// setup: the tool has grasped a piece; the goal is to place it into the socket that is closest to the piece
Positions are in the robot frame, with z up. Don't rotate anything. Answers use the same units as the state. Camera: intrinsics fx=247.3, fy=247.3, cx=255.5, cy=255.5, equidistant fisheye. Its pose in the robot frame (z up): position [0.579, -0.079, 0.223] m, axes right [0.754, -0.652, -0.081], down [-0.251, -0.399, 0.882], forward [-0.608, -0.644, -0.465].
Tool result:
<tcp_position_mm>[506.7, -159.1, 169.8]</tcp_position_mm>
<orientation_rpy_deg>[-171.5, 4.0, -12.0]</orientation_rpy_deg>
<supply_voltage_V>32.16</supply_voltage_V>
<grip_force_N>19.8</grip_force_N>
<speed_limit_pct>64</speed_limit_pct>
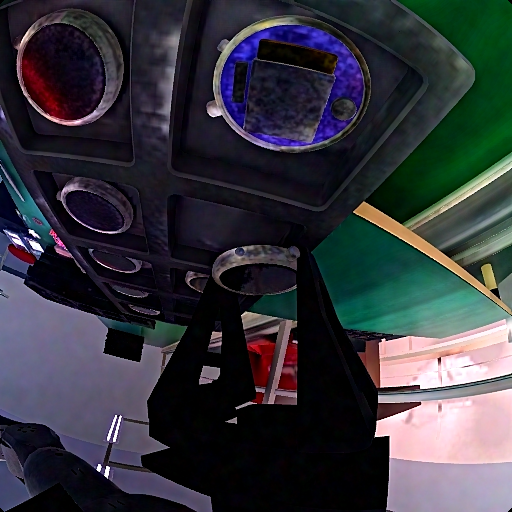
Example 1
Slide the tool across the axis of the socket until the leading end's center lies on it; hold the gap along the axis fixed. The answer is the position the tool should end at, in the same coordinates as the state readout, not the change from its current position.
[490.7, -149.2, 169.8]
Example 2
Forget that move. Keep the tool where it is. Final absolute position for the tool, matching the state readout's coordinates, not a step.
[506.7, -159.1, 169.8]
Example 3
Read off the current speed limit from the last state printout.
64%
